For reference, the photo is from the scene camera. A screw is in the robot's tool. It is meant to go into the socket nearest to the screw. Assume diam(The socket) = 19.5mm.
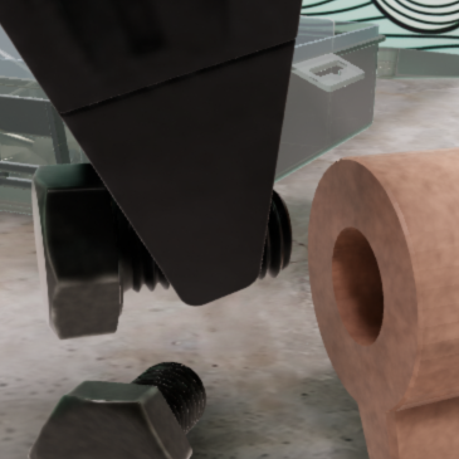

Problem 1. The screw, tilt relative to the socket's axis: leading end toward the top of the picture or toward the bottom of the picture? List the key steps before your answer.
Leading end at x=280, y=232
30 mm back along its center line: x=70, y=250
If it were straight, that would be at x=72, y=257
The difference has a component of 7.6 px toward the top of the picture
At about 7.28 px/mm, that's 7.6 / 7.28 = 1.0 mm
Its back end leans asin(1.0 / 30) = 2° that way, so its leading end points toward the bottom of the picture
=> Down
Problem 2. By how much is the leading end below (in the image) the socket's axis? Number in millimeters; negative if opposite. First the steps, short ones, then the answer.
Leading end at x=280, y=232, socket at x=356, y=286
Gap along the axis ≈ 12.2 mm
Pushed straight in, it lands at x=352, y=223
Its miss has a component of 63.3 px toward the top of the picture
Scale that way ≈ 6.24 px/mm
Offset = 63.3 / 6.24 = 10.1 mm
=> -10.1
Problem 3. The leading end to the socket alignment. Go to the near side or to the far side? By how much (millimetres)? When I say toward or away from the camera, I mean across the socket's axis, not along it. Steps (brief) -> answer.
Leading end at x=280, y=232, socket at x=356, y=286
Gap along the axis ≈ 12.2 mm
Pushed straight in, it lands at x=352, y=223
Its miss has a component of 5.5 px to the near side
Scale that way ≈ 2.54 px/mm
Offset = 5.5 / 2.54 = 2.2 mm
=> 2.2 mm to the far side
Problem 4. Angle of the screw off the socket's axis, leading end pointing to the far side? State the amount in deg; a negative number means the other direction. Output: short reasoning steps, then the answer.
If it were straight, the screw would be seen about 71° from end-on
It's seen about 73° from end-on
Its back end leans 73 - 71 = 2° to the far side, so its leading end points to the near side
=> -2
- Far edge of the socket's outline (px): x=333, y=288
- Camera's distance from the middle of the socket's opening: 14.4 cm
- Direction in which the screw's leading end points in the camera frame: [0.90, -0.10, 0.43]
